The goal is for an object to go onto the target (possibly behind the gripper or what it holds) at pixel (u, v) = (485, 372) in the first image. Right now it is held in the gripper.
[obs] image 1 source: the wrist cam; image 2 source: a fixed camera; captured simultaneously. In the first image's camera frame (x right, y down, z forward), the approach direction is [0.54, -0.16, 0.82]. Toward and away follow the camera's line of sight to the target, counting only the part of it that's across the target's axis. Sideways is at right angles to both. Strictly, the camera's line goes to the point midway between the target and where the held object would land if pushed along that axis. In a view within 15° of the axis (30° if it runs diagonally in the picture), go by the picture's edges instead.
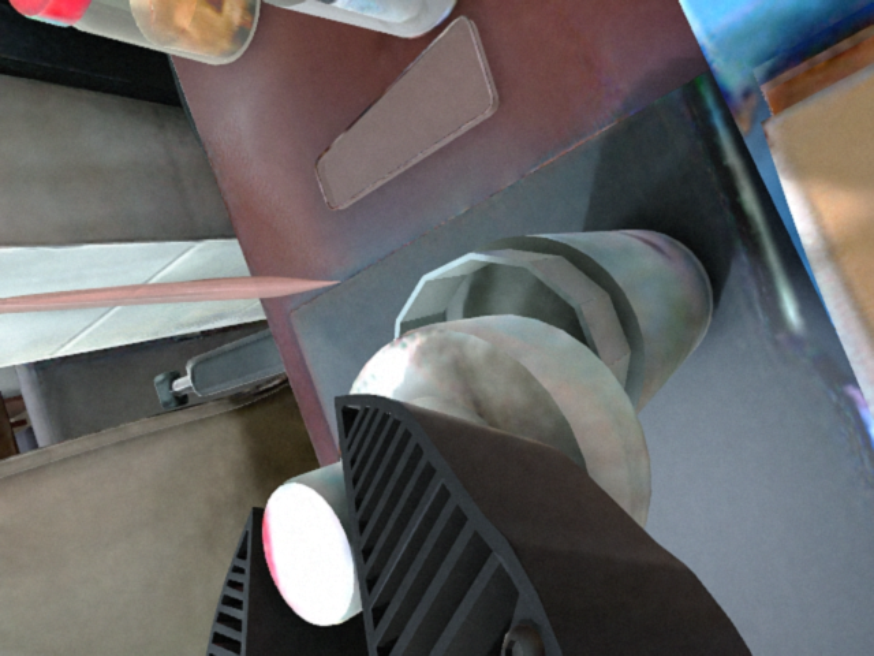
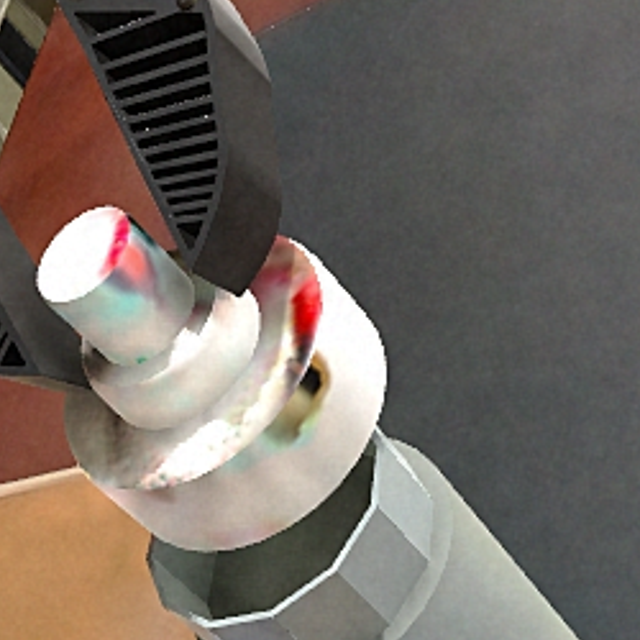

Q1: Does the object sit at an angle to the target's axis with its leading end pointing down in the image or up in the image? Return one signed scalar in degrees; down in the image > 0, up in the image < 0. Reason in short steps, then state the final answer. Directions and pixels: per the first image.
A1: Leading end at (507,455)
50 mm back along its center line: (331,540)
If it were straight, that would be at (354,575)
The difference has a component of 41.2 px up in the image
At about 7.07 px/mm, that's 41.2 / 7.07 = 5.8 mm
Its tail end leans asin(5.8 / 50) = 7° that way, so its leading end points down in the image
Final answer: 7

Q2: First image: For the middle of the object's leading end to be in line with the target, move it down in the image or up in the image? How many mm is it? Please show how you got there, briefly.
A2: Leading end at (507,455), target at (485,372)
Gap along the axis ≈ 6.8 mm
Pushed straight on, it lands at (520,445)
Its miss has a component of 80.5 px down in the image
Scale that way ≈ 4.44 px/mm
Offset = 80.5 / 4.44 = 18.1 mm
Final answer: up, 18.1 mm

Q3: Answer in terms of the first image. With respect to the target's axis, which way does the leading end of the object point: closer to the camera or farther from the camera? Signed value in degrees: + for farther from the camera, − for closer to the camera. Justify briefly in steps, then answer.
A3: If it were straight, the object would be seen about 34° from end-on
It's seen about 35° from end-on
Its tail end leans 35 - 34 = 1° farther from the camera, so its leading end points closer to the camera
Final answer: -1

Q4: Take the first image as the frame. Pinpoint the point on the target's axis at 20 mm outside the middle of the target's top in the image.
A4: (438,394)

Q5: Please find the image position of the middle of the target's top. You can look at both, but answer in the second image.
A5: (259,503)

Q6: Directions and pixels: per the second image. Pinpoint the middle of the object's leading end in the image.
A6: (245,414)

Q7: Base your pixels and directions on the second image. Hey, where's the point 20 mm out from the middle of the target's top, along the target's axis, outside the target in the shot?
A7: (201,446)

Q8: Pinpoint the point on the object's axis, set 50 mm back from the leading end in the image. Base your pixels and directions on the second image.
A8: (99,270)

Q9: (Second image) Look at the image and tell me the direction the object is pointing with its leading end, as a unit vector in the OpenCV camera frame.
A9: [0.58, 0.48, 0.66]

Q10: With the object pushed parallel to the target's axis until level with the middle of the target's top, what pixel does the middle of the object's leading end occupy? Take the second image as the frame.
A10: (263,433)

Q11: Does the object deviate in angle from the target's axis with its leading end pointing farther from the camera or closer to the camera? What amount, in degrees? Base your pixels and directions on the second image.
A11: farther, 7°
